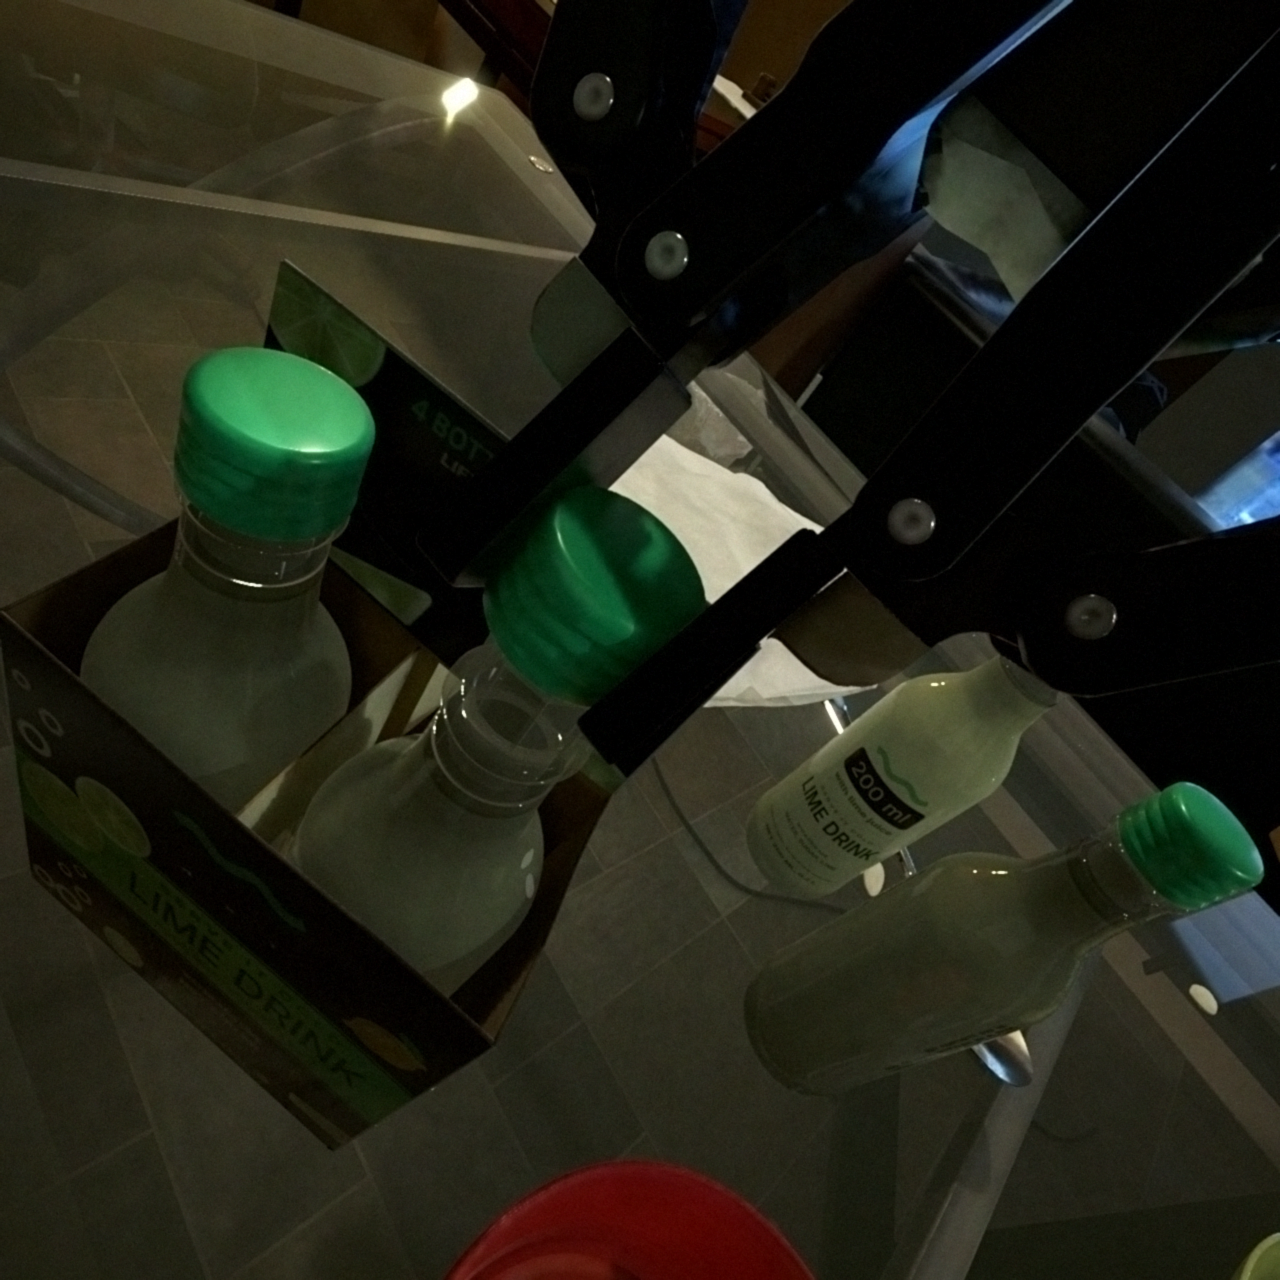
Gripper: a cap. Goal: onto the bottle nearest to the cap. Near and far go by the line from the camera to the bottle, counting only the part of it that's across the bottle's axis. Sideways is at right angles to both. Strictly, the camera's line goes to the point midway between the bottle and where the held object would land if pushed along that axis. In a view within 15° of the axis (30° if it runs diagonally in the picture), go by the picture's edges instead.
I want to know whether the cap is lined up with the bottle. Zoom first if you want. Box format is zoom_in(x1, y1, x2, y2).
zoom_in(400, 470, 690, 760)
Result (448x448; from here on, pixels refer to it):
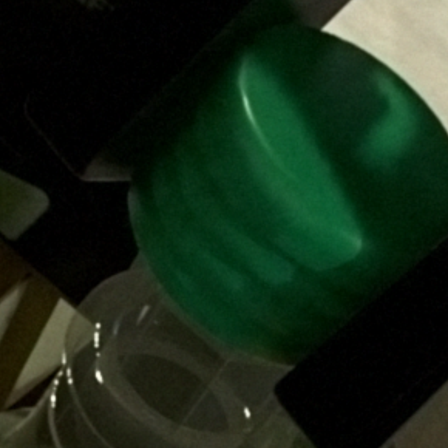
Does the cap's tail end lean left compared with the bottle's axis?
No
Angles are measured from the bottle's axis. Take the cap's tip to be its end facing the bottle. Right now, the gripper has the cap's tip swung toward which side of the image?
Left
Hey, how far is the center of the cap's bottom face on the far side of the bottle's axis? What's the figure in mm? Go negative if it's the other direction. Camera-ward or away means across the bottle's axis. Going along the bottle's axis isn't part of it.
-0.6
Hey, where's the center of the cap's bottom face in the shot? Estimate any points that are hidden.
(253, 248)
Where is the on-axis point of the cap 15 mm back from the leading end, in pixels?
(347, 146)
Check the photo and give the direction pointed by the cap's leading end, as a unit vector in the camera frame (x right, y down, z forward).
[-0.58, 0.56, 0.60]
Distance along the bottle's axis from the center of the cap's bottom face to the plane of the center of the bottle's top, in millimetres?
4.1 mm
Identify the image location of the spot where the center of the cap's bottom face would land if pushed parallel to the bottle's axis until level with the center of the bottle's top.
(235, 274)
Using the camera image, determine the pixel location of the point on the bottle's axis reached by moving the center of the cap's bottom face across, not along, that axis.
(270, 253)
